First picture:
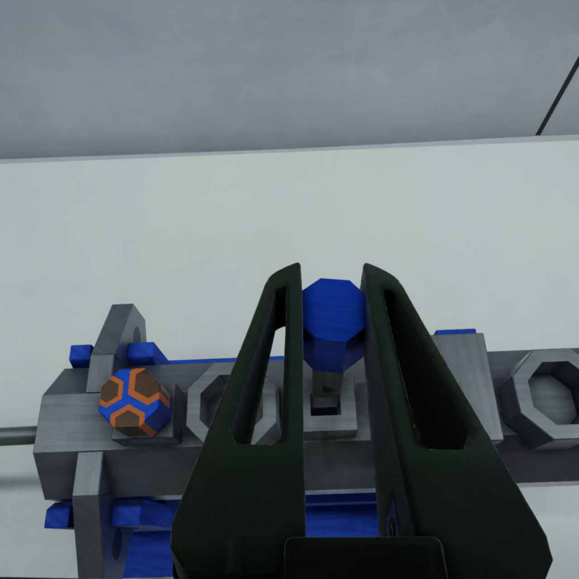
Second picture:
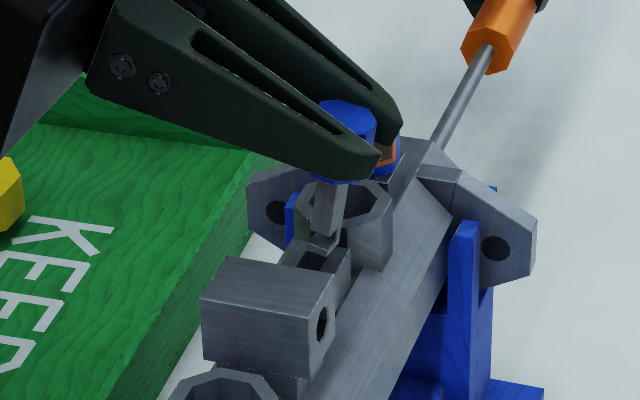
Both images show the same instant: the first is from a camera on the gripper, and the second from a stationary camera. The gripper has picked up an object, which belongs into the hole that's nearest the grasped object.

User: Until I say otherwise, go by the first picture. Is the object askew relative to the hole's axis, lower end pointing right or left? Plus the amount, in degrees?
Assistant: left, 0.7 deg

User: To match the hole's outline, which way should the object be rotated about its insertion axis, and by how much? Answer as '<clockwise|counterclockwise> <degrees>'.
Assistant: counterclockwise 7.7

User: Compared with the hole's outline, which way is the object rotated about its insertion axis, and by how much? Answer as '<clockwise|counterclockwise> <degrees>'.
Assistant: clockwise 7.7

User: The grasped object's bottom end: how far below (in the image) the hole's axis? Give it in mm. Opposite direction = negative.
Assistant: -3

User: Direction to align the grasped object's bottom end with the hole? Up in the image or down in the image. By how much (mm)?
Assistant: down, 3 mm

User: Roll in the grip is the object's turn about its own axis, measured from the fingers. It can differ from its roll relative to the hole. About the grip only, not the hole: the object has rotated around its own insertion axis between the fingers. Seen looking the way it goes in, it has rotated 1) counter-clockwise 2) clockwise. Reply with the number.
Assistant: 2

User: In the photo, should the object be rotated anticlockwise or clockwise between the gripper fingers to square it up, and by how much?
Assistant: It should be rotated 5.4° anticlockwise between the fingers.

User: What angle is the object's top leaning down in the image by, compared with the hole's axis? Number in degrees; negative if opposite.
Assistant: -9.4

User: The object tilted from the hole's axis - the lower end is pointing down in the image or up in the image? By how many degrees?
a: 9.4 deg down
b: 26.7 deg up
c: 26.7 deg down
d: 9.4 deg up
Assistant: a

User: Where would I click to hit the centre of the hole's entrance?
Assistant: (325, 403)

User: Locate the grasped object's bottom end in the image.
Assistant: (326, 387)

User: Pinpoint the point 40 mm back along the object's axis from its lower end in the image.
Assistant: (332, 313)

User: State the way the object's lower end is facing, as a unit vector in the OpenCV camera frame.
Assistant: [0.03, 0.56, 0.83]

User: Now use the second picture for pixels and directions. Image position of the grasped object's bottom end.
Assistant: (322, 246)

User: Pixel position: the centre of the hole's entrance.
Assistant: (312, 261)

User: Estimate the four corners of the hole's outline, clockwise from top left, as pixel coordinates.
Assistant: (305, 250), (329, 254), (319, 272), (295, 268)

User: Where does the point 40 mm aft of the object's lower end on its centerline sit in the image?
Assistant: (342, 123)

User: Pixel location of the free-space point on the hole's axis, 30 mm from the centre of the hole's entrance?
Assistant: (309, 166)

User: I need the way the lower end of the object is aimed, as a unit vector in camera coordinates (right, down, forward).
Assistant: [-0.13, 0.80, 0.59]

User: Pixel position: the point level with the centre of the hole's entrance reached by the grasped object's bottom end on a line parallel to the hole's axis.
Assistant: (323, 264)

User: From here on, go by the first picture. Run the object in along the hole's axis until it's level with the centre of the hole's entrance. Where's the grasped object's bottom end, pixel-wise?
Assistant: (326, 392)

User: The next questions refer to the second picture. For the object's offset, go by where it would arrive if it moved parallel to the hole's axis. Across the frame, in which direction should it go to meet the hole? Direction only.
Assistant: left

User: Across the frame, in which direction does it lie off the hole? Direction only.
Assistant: right
